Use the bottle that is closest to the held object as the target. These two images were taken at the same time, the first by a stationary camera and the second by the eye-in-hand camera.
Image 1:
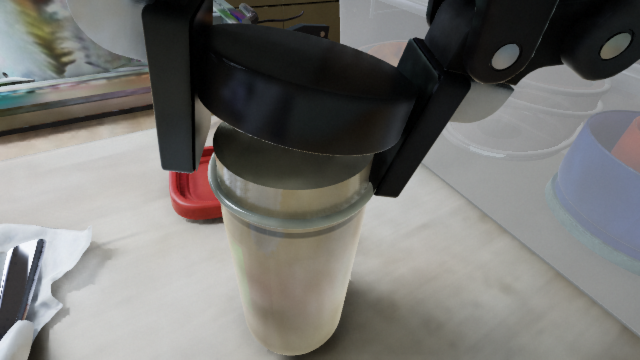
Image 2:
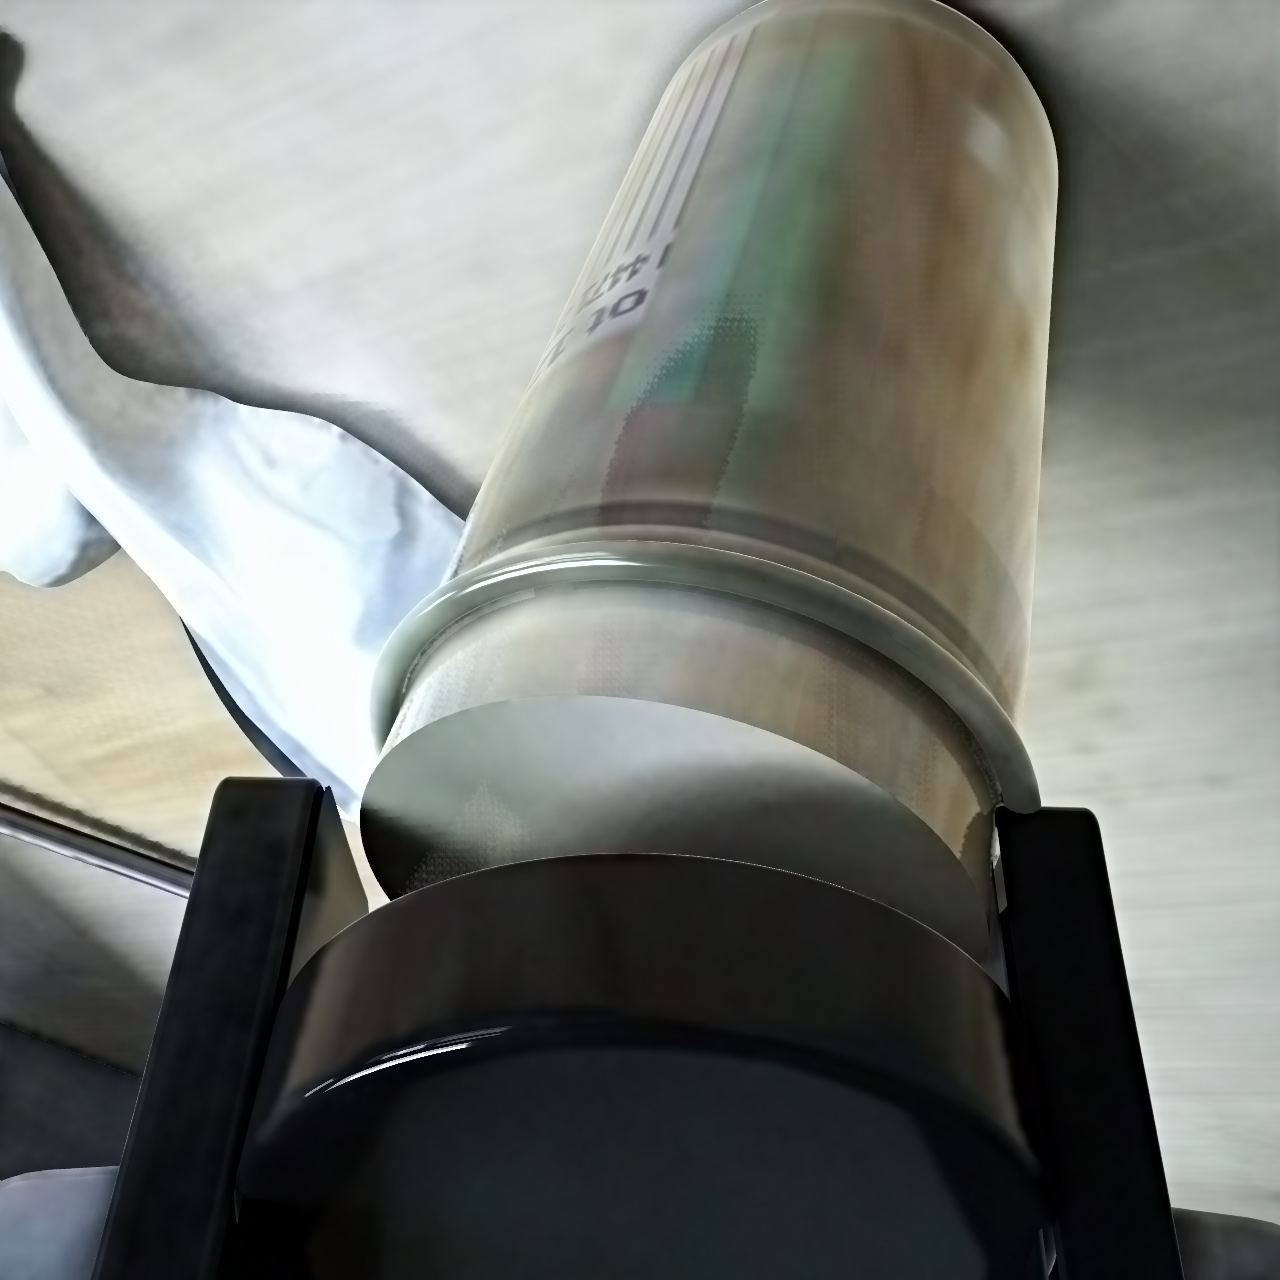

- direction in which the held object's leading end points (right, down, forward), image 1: [-0.24, 0.80, 0.55]
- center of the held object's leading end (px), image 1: (304, 102)
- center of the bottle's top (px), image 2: (662, 906)
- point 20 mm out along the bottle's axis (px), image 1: (296, 64)
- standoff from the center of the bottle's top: 12.0 mm
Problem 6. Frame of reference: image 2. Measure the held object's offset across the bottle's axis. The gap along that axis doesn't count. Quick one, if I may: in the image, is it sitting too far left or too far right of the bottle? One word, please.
right
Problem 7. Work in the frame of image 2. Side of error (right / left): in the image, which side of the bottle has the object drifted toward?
Right
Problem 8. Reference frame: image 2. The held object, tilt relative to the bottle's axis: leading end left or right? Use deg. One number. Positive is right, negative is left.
-10.0
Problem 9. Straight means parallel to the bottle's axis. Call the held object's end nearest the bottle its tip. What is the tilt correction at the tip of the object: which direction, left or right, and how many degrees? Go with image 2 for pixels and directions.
Right, 10.0°
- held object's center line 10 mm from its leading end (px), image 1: (313, 61)
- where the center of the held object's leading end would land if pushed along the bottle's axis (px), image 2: (686, 936)
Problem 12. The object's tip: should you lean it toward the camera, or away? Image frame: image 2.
toward
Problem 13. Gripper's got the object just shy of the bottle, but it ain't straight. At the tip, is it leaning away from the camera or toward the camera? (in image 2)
Away
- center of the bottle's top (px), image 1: (295, 135)
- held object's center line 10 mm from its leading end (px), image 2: (643, 1238)
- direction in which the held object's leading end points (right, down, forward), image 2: [0.04, -0.67, 0.74]
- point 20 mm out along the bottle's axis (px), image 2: (592, 1182)
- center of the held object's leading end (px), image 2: (649, 1091)
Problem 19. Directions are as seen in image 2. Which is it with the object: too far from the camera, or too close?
Too far from the camera, 3.2 mm.
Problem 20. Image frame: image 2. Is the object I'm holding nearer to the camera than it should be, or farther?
It's farther than it should be.
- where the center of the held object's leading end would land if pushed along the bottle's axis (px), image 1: (302, 142)
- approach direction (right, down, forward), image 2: [0.23, -0.72, 0.66]
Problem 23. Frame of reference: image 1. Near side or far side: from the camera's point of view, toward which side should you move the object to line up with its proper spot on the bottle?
Far side
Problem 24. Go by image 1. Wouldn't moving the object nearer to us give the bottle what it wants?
No
